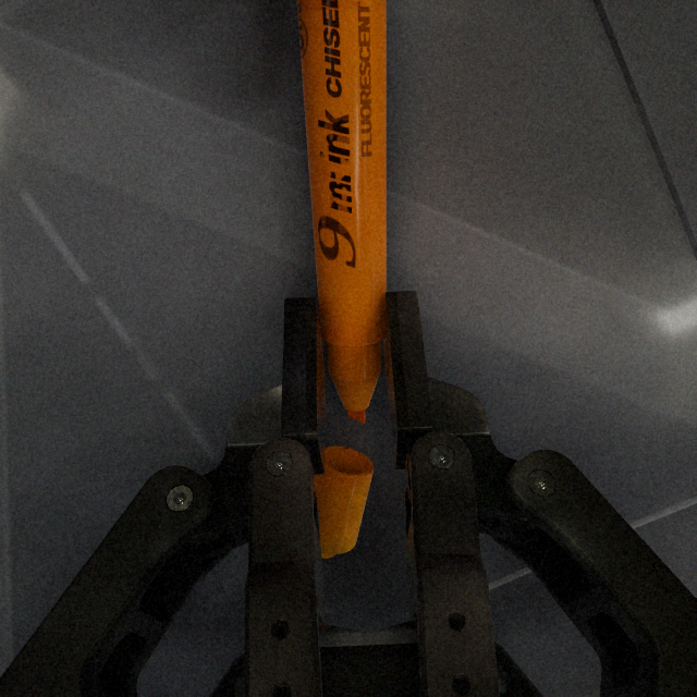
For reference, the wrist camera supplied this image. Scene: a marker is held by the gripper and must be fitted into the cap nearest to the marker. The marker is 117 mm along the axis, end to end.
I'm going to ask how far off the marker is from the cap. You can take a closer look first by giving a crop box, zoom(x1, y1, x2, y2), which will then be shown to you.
zoom(240, 290, 450, 500)
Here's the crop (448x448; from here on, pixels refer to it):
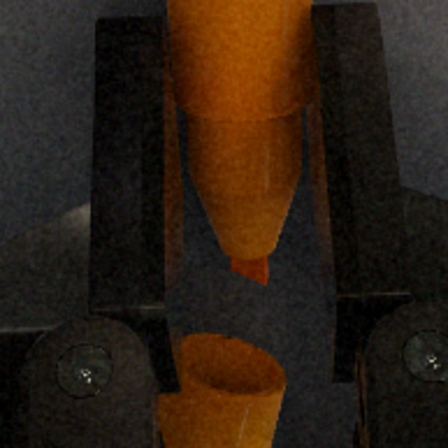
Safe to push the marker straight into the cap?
Not yet. Tilt the marker's tail end 15° right and 8° to the far side, pivoting on its leading end. Move the marker 1.8 mm to the near side. Then guide it straight in.
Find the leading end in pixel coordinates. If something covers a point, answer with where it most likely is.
[254, 281]
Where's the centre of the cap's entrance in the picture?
[227, 364]
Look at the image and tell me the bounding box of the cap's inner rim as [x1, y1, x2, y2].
[177, 336, 277, 393]
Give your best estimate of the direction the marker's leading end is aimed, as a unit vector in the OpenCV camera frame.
[0.04, 0.91, 0.41]
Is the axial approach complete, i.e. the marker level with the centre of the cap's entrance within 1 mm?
No
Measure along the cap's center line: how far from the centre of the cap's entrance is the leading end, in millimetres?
11.6 mm
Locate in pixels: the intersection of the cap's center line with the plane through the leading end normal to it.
[249, 286]
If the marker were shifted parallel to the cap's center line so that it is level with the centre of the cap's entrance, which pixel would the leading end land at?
[232, 358]
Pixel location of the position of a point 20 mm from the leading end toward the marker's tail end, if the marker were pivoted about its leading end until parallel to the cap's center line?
[293, 139]
